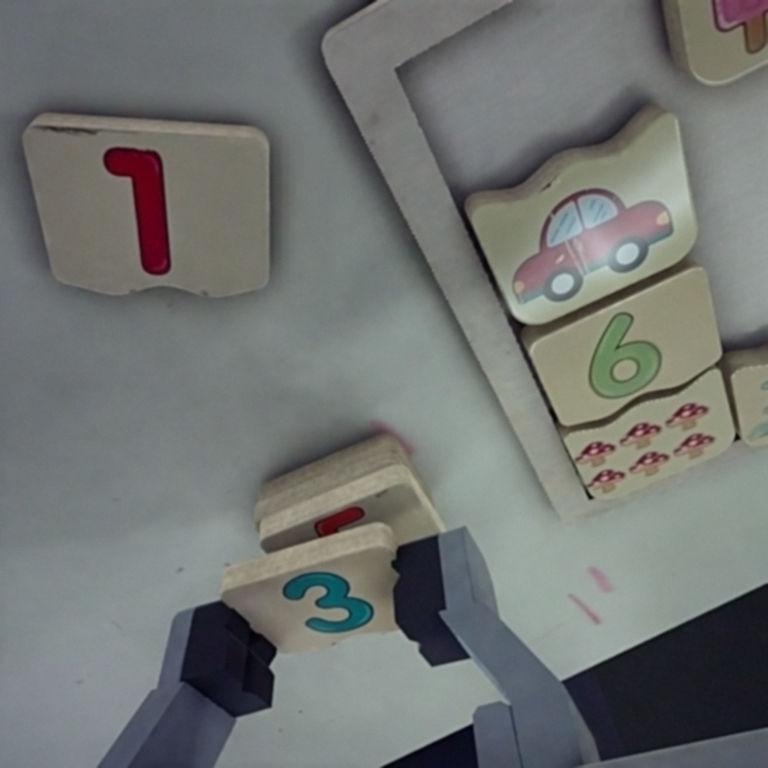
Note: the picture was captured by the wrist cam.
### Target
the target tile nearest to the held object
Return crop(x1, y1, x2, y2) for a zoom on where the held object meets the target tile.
crop(120, 318, 570, 768)
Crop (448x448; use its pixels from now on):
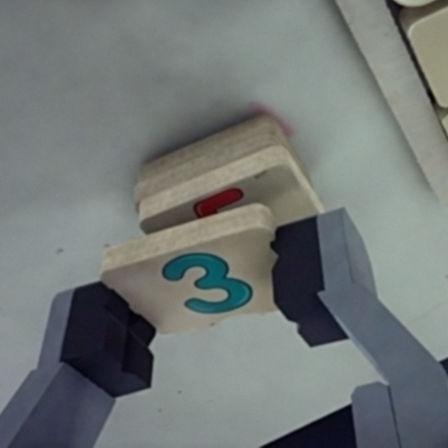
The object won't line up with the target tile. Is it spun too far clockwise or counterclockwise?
It's spun 2° too far clockwise.
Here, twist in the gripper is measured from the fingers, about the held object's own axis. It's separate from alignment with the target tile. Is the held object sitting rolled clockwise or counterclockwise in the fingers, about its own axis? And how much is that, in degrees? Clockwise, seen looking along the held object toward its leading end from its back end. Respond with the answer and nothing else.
clockwise, 1 deg
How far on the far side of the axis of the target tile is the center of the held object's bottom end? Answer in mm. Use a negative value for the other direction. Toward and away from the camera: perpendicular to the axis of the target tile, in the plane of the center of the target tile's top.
-3
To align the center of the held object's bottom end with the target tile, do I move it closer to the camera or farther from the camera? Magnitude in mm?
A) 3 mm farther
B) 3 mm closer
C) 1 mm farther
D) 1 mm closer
A
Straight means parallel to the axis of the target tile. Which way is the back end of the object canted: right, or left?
It's canted left.
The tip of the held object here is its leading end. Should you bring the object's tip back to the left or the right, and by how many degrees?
The left, 5°
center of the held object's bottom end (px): (210, 262)
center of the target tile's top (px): (237, 229)
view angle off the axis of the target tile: 52 deg
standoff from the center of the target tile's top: 10 mm
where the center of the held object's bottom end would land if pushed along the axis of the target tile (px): (207, 225)
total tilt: 5 deg
